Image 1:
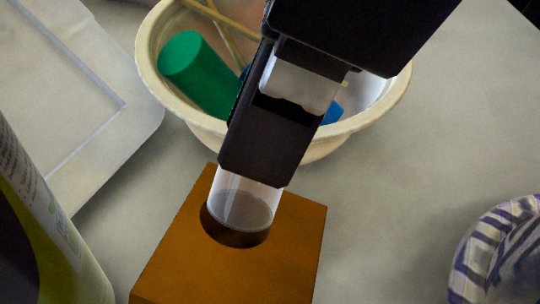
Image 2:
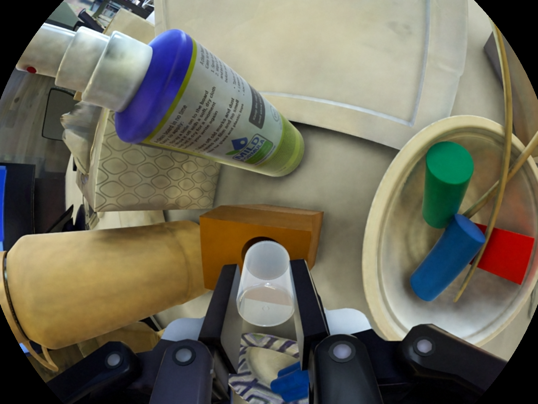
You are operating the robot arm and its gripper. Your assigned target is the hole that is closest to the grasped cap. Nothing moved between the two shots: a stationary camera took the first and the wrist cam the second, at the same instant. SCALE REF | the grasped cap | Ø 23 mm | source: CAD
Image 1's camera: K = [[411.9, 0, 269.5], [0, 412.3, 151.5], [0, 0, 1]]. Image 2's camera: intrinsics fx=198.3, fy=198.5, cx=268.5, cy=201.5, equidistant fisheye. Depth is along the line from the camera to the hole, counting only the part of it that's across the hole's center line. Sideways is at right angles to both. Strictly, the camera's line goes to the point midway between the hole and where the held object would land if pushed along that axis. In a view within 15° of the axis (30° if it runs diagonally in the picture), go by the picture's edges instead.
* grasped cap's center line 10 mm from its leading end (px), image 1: [248, 185]
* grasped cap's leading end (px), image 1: [240, 209]
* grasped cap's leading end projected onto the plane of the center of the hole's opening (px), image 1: [238, 213]
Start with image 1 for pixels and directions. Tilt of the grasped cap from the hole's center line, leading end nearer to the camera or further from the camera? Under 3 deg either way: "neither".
nearer
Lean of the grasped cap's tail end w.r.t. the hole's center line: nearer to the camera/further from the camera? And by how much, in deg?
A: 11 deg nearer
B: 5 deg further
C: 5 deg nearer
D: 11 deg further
D
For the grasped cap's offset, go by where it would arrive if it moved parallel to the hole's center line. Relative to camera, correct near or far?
Near
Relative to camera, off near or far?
Far
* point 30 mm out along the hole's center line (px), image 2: [246, 291]
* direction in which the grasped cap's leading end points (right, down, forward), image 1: [-0.29, 0.85, 0.43]
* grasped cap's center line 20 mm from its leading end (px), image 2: [266, 282]
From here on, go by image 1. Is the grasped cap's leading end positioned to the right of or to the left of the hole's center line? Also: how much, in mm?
0 mm
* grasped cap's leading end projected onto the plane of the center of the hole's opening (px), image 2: [268, 259]
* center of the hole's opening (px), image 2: [263, 258]
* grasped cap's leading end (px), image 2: [267, 261]
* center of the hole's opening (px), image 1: [236, 218]
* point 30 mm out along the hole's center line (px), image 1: [259, 151]
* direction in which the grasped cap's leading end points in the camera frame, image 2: [0.01, -0.18, 0.98]
